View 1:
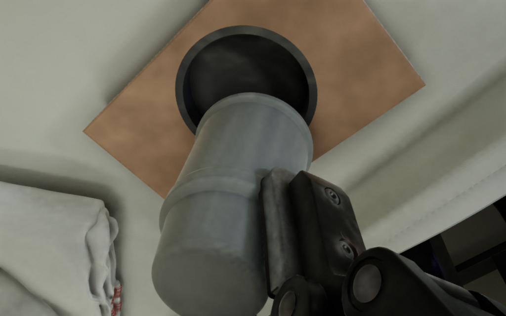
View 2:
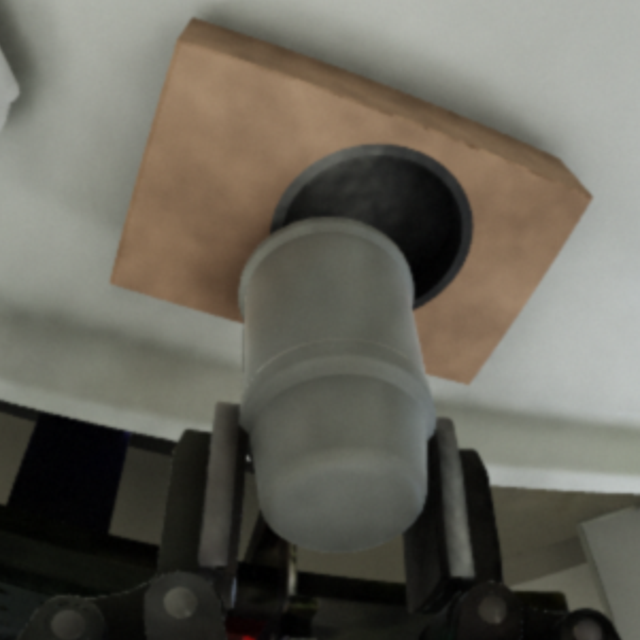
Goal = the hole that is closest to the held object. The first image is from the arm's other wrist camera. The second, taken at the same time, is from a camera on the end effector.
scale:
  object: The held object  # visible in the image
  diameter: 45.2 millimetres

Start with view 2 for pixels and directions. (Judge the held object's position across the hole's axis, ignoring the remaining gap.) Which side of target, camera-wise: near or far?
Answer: Far.

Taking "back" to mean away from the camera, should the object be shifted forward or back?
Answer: forward

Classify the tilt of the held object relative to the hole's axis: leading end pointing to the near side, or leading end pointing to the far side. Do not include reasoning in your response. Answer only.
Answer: Far side

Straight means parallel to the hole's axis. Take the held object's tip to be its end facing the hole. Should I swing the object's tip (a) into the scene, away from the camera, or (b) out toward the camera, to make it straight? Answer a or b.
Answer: b
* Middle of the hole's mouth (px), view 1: (245, 97)
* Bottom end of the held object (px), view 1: (253, 146)
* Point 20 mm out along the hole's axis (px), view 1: (238, 121)
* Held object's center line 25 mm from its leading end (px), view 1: (242, 182)
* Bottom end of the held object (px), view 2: (326, 293)
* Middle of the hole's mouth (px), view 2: (373, 239)
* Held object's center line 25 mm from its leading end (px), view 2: (331, 352)
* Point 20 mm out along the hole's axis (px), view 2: (383, 282)
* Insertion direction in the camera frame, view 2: [0.02, -0.52, 0.85]
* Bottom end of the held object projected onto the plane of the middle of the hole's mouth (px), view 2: (324, 274)
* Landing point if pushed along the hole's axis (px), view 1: (256, 135)

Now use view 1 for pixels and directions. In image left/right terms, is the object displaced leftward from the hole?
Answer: No

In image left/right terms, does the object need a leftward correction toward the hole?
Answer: Yes

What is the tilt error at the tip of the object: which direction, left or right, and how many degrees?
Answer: Right, 4°

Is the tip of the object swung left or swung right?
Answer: It's swung right.
